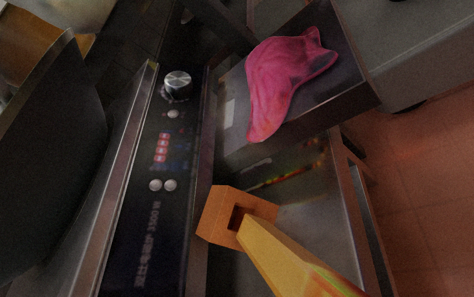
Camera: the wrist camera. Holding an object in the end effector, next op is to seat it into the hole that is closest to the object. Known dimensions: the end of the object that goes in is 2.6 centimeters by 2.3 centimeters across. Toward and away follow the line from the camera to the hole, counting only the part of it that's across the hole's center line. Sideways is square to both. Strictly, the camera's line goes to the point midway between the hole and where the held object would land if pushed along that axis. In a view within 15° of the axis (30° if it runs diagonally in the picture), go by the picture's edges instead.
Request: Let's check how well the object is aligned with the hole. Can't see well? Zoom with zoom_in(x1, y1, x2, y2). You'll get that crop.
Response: zoom_in(220, 150, 360, 290)
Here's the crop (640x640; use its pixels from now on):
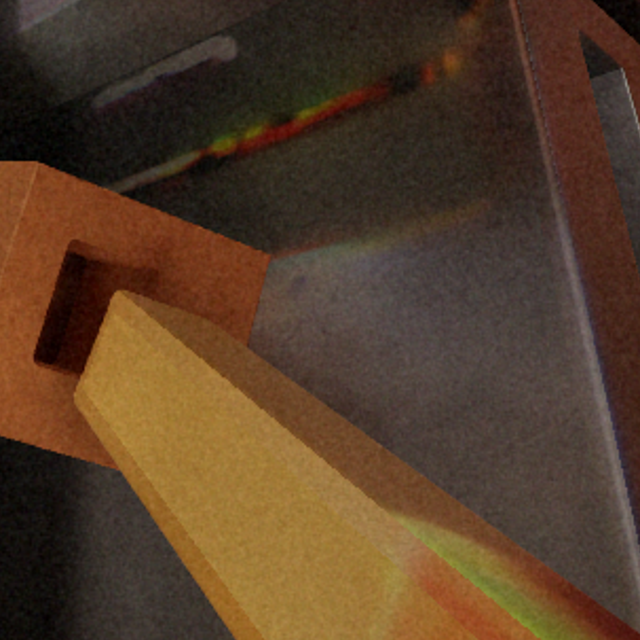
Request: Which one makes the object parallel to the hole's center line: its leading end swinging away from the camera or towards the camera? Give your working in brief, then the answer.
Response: Leading end at (140, 359)
50 mm back along its center line: (238, 459)
If it were straight, that would be at (289, 407)
The difference has a component of 32.8 px towards the camera
At about 4.93 px/mm, that's 32.8 / 4.93 = 6.7 mm
Its tail end leans asin(6.7 / 50) = 8° that way, so its leading end points away from the camera
Final answer: towards
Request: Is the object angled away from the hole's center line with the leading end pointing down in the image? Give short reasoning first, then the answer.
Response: Leading end at (140, 359)
50 mm back along its center line: (238, 459)
If it were straight, that would be at (289, 407)
The difference has a component of 63.8 px down in the image
At about 6.39 px/mm, that's 63.8 / 6.39 = 10.0 mm
Its tail end leans asin(10.0 / 50) = 12° that way, so its leading end points up in the image
Final answer: no
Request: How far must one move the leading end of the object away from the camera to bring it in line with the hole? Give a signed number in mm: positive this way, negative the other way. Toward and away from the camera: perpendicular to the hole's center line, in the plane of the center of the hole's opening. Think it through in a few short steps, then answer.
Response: Leading end at (140, 359), hole at (98, 315)
Gap along the axis ≈ 12.4 mm
Pushed straight in, it lands at (111, 350)
Its miss has a component of 21.9 px away from the camera
Scale that way ≈ 4.05 px/mm
Offset = 21.9 / 4.05 = 5.4 mm
Final answer: -5.4
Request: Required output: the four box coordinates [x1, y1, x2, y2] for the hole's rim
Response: [30, 236, 161, 394]
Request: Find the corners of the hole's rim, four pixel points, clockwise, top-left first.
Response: (70, 236), (161, 271), (126, 394), (30, 363)
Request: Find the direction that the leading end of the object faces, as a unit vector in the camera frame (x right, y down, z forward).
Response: [-0.27, -0.01, 0.96]
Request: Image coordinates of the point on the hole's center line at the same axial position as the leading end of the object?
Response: (126, 323)
